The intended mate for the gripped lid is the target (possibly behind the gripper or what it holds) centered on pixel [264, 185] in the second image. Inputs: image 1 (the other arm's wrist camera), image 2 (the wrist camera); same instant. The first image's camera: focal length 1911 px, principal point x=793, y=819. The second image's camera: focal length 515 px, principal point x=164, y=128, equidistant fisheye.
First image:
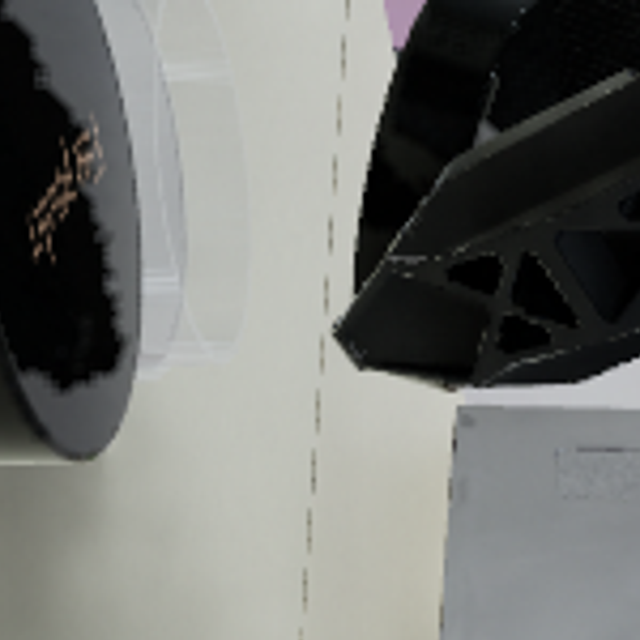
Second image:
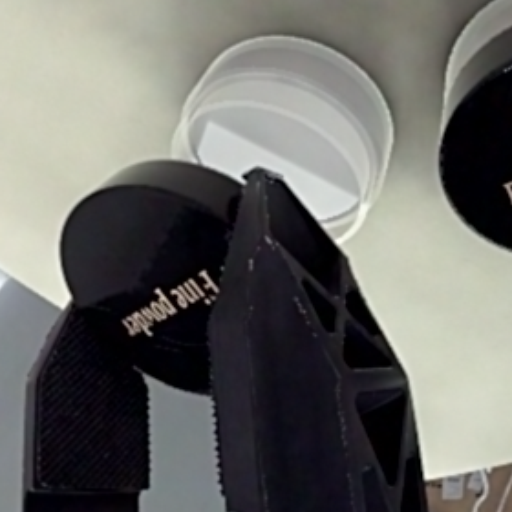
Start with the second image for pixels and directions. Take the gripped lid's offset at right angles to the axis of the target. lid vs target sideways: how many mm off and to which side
5.1 mm, left
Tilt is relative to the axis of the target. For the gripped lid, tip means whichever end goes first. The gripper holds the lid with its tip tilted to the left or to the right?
The tip is tilted to the right.
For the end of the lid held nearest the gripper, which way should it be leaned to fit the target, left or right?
right
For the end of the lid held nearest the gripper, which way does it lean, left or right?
left
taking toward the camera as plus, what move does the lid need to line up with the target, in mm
+3.5 mm
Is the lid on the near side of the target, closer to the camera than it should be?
No
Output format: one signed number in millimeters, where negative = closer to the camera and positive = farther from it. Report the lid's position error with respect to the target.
3.5
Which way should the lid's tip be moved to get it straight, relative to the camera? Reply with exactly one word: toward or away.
toward
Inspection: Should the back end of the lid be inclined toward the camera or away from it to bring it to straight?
The back end should be inclined 17° away from the camera.
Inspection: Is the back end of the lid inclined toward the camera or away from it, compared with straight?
The back end is inclined 17° toward the camera.
